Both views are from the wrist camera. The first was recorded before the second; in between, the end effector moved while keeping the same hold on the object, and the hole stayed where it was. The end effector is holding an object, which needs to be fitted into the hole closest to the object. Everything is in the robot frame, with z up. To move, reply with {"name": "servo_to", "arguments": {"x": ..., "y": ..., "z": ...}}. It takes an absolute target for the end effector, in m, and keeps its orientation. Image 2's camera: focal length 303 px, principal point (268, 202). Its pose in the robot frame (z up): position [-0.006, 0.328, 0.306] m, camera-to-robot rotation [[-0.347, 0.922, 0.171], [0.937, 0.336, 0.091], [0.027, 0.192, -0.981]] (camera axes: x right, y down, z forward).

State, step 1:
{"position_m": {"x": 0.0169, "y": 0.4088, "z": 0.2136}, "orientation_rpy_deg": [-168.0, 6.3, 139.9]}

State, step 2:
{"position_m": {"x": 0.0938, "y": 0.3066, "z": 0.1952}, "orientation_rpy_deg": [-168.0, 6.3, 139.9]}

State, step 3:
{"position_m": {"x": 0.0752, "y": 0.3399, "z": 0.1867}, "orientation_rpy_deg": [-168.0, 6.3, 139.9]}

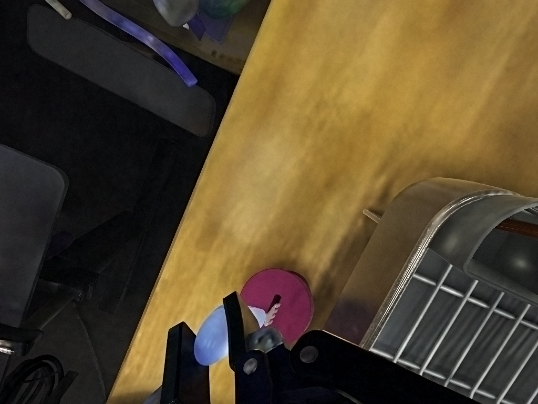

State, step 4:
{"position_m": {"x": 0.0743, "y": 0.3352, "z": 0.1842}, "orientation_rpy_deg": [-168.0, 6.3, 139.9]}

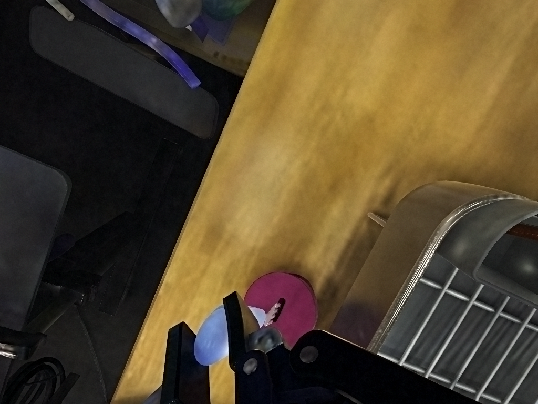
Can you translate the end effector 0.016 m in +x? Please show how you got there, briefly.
Now at {"x": 0.0743, "y": 0.3352, "z": 0.1842}
Move by {"x": 0.0160, "y": 0.0000, "z": 0.0000}
x: 0.0743 + 0.0160 = 0.0903
y: 0.3352 + 0.0000 = 0.3352
z: 0.1842 + 0.0000 = 0.1842
Final answer: {"name": "servo_to", "arguments": {"x": 0.0903, "y": 0.3352, "z": 0.1842}}
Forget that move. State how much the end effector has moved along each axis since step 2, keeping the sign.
{"x": -0.0195, "y": 0.0286, "z": -0.0110}
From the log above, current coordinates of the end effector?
{"x": 0.0743, "y": 0.3352, "z": 0.1842}
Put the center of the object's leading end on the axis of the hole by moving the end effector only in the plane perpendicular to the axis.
{"name": "servo_to", "arguments": {"x": 0.0747, "y": 0.3322, "z": 0.1830}}
